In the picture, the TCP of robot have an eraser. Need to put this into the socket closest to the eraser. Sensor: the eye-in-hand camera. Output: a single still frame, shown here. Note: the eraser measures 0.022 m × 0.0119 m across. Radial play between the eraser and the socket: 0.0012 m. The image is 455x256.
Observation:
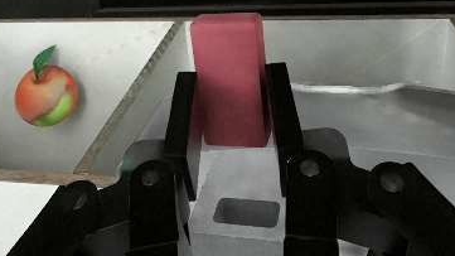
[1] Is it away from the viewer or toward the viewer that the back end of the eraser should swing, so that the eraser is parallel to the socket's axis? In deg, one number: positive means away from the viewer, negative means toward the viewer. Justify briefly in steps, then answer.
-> Leading end at [238, 139]
30 mm back along its center line: [229, 58]
If it were straight, that would be at [230, 60]
The difference has a component of 2.8 px away from the viewer
At about 1.28 px/mm, that's 2.8 / 1.28 = 2.2 mm
Its back end leans asin(2.2 / 30) = 4° that way, so its leading end points toward the viewer
Final answer: -4
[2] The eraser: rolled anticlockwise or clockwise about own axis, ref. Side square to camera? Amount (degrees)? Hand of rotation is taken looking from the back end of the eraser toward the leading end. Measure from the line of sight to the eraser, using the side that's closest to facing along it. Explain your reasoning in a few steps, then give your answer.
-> Across its leading end, its midline runs from [208, 138] to [269, 141]
Square to the camera, that would run from [207, 143] to [270, 136]
So it's rolled about 16° clockwise
Final answer: 16 deg clockwise
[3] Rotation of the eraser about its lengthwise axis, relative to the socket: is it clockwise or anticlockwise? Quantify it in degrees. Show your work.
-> Across its leading end, its midline runs from [208, 138] to [269, 141]
Matched to the socket, that would run from [208, 139] to [269, 140]
So it's rolled about 1° clockwise
Final answer: 1 deg clockwise
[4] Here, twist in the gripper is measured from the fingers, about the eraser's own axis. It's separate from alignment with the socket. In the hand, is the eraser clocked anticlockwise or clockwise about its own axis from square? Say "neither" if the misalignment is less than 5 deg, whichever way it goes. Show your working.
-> Across its leading end, its midline runs from [208, 138] to [269, 141]
Square in the fingers, that would run from [207, 142] to [270, 137]
So it's rolled about 12° clockwise
Final answer: clockwise
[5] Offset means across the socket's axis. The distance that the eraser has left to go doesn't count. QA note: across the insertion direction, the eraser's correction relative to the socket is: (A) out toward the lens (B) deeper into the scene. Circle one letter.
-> B
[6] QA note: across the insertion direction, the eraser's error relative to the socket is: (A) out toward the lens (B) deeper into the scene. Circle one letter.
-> A
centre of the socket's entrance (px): [246, 212]
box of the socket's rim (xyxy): [211, 197, 281, 228]
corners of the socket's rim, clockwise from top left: [220, 197], [281, 202], [276, 228], [211, 222]
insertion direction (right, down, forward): [0.11, 0.93, 0.36]
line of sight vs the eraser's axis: 61 deg
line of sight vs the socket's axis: 49 deg
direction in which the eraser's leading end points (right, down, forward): [0.12, 0.95, 0.29]
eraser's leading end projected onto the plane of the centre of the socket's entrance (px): [247, 224]
